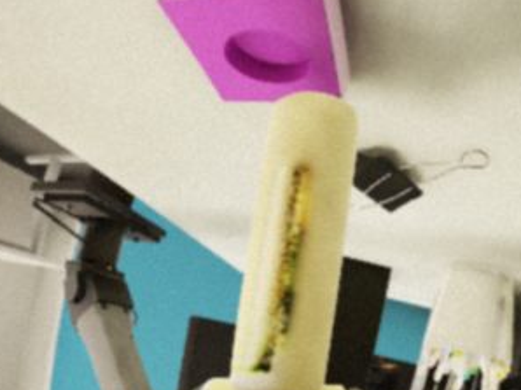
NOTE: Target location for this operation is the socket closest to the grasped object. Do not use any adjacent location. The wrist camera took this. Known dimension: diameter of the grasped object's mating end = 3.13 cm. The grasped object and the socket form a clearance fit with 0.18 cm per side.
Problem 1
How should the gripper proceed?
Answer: Tilt the grasped object's back end 7 degrees to the left and 3 degrees nearer to the camera, pivoting on its leading end. Move the grasped object 22.5 mm to the left and 8.0 mm further from the camera. Then guide it straight in.
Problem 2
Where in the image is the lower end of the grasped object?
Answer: (315, 109)
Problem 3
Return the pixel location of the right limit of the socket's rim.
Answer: (310, 69)
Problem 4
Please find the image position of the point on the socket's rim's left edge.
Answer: (223, 49)
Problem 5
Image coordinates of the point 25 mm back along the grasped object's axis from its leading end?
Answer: (308, 172)
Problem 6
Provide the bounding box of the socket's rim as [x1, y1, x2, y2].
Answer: [223, 29, 311, 83]
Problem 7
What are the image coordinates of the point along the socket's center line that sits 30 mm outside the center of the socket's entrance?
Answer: (247, 118)
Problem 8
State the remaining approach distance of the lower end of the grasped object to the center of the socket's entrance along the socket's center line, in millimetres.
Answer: 24.1 mm
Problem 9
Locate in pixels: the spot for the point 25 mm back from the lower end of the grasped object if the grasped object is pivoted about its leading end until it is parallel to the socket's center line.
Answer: (300, 169)
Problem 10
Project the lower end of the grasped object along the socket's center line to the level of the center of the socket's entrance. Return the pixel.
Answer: (327, 61)
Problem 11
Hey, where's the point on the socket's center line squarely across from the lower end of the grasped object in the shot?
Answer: (251, 105)
